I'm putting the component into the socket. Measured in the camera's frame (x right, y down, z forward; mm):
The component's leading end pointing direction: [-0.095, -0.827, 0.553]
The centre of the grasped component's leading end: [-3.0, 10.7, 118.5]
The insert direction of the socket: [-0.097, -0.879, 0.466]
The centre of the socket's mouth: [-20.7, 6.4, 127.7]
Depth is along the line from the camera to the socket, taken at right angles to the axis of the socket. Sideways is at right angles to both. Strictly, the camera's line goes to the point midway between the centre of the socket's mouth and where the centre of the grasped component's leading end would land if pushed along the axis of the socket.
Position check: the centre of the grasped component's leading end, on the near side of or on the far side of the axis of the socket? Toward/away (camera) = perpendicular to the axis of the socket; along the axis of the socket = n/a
near side
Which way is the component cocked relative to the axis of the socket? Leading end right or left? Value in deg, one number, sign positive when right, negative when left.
0
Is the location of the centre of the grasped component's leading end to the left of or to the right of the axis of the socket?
right
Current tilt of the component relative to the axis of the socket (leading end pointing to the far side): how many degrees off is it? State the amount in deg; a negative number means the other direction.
6
